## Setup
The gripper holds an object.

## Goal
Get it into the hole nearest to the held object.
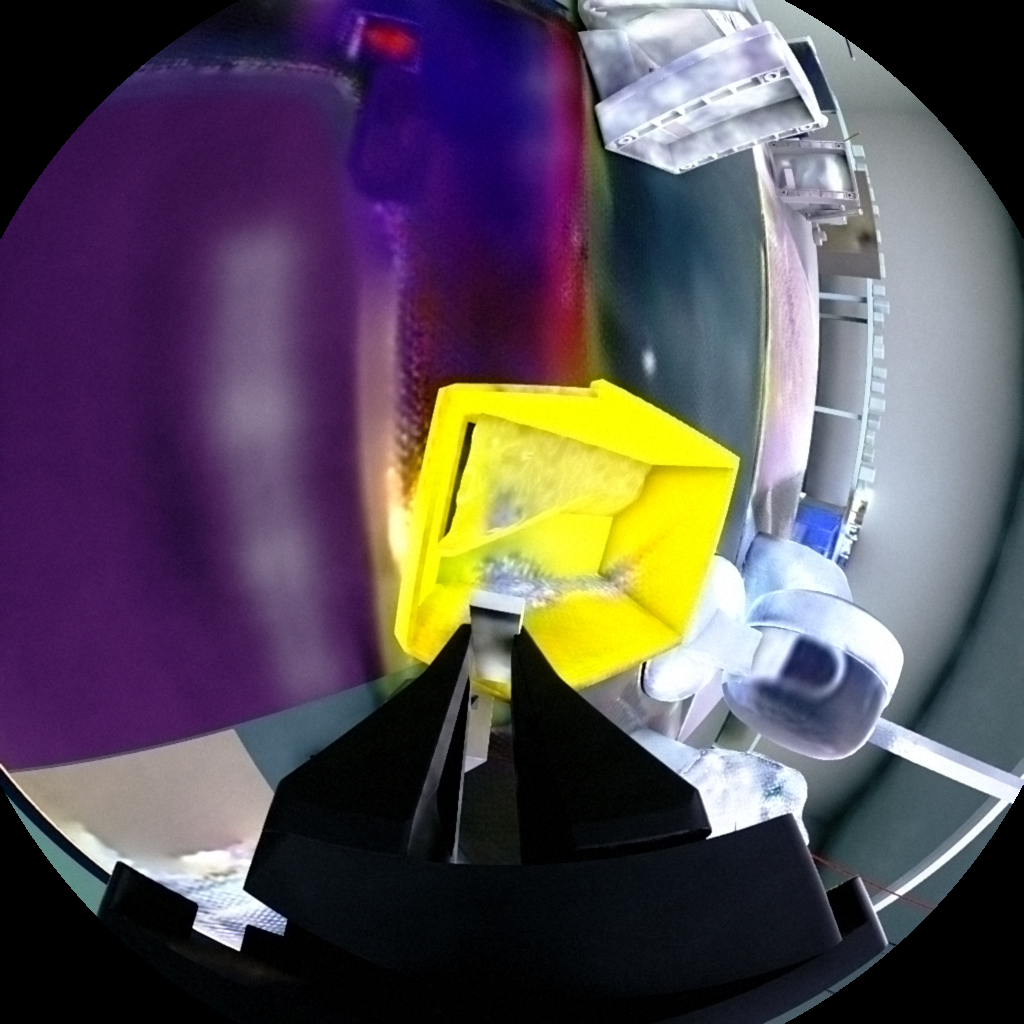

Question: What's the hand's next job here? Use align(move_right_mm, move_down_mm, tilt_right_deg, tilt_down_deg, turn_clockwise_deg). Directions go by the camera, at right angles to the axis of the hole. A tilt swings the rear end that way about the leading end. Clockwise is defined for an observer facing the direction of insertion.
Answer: align(-6.9, 1.7, 15, -3, -5)
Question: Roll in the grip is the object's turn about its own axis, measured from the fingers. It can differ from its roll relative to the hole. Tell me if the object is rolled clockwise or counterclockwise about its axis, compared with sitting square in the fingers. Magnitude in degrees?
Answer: 10 deg clockwise
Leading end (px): [494, 675]
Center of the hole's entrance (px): [460, 699]
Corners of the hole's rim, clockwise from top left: [443, 687], [479, 695], [477, 710], [440, 702]
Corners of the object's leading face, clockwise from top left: [478, 665], [513, 672], [511, 684], [475, 677]
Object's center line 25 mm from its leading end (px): [495, 649]
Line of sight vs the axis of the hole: 21 deg
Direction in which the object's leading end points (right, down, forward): [-0.05, 0.67, 0.74]
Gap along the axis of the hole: 28.0 mm
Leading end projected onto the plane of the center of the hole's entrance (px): [476, 697]
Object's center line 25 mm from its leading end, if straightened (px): [517, 647]
